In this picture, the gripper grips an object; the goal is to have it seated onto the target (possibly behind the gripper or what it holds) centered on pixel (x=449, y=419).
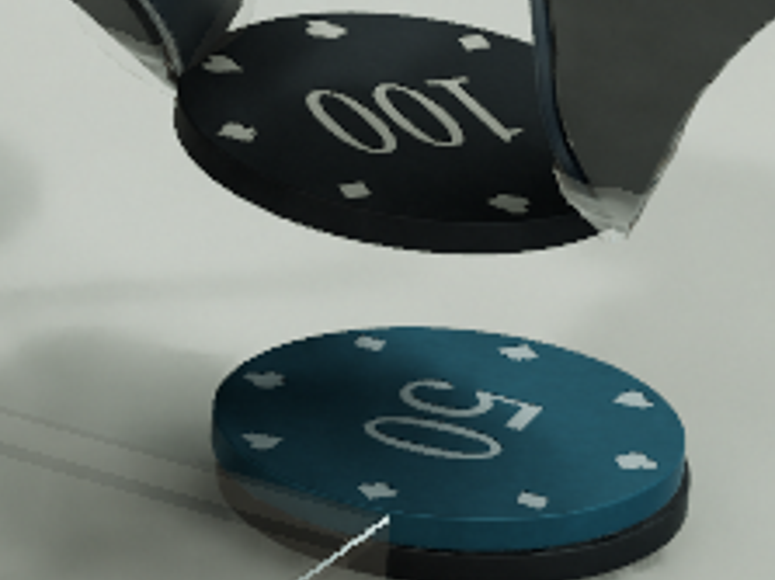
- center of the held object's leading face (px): (410, 147)
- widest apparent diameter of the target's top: 474 px
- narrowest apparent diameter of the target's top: 189 px
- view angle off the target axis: 66.5°
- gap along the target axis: 23.0 mm
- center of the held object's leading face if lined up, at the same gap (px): (470, 157)
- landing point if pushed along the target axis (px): (390, 409)

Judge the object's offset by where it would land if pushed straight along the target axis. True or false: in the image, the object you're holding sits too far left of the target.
True

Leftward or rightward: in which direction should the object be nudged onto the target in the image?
Rightward

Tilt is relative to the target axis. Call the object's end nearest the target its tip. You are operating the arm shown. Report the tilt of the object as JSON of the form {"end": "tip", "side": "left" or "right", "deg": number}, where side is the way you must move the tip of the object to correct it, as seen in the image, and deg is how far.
{"end": "tip", "side": "right", "deg": 4.0}

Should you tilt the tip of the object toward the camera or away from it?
toward

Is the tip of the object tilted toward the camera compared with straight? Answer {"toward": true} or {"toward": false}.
{"toward": false}
